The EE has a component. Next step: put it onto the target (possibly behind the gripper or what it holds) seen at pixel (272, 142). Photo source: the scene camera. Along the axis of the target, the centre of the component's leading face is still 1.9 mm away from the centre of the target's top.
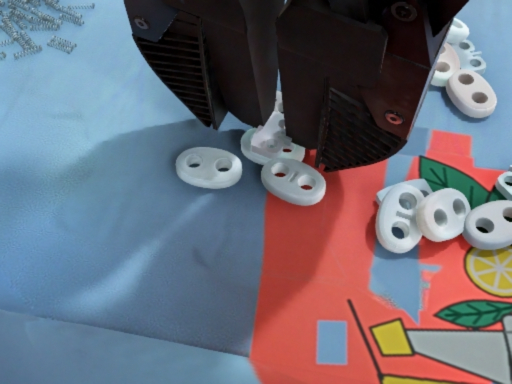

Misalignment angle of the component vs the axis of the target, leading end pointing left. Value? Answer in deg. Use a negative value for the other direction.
5
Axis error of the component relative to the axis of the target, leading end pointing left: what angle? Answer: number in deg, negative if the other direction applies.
5
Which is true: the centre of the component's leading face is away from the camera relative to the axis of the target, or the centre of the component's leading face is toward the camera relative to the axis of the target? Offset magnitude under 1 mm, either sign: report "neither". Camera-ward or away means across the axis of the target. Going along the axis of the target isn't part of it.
neither
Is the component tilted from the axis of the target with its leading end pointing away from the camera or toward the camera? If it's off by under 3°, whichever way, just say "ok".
ok
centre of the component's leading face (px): (274,138)
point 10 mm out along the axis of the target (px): (273,122)
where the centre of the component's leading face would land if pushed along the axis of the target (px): (274,142)
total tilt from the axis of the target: 5°
